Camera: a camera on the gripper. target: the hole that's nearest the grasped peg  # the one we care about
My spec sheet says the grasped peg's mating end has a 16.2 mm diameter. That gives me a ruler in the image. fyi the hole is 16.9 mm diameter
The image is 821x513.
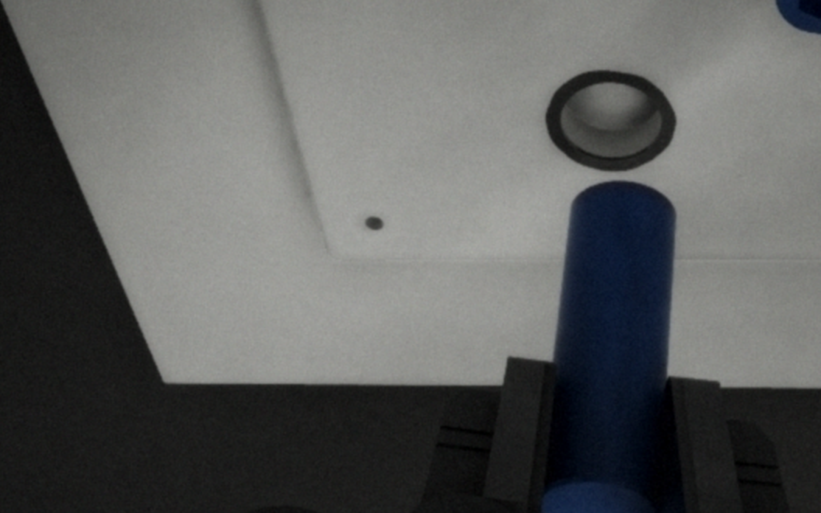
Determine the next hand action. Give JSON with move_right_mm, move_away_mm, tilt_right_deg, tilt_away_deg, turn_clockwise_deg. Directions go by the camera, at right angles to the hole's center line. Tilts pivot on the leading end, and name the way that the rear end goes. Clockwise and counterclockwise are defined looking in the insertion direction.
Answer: {"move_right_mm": -2.9, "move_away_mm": 5.7, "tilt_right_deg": 1, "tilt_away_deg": -7, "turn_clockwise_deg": 0}
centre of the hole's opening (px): [611, 122]
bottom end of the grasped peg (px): [623, 212]
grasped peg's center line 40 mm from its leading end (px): [603, 443]
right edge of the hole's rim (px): [662, 125]
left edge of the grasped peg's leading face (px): [570, 208]
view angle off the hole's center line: 40°
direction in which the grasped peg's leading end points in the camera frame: [0.09, -0.79, 0.61]
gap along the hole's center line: 28 mm
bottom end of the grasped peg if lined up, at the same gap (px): [602, 238]
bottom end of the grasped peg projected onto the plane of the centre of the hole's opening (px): [629, 97]
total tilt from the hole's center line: 8°
